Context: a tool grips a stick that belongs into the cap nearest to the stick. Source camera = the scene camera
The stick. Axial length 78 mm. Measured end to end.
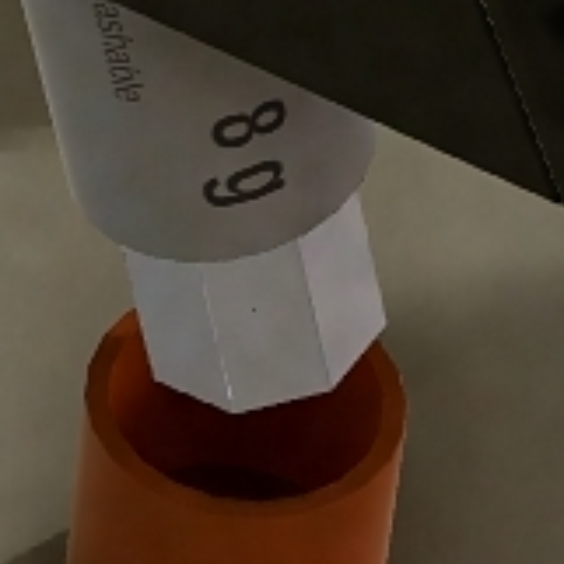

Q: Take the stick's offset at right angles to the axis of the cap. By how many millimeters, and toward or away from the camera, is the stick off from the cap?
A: 1.5 mm away from the camera.
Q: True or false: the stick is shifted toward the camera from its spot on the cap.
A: False
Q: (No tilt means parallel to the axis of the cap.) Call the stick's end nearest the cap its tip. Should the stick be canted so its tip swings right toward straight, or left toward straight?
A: Left
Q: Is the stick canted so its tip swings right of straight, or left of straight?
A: Right
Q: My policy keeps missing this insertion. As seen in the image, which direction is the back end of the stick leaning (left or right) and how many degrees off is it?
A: Left, 13.8 degrees
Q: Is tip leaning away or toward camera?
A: away
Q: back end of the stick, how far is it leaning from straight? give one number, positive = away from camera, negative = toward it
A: -2.2°
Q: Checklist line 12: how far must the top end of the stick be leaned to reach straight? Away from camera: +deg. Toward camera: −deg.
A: 2.2°
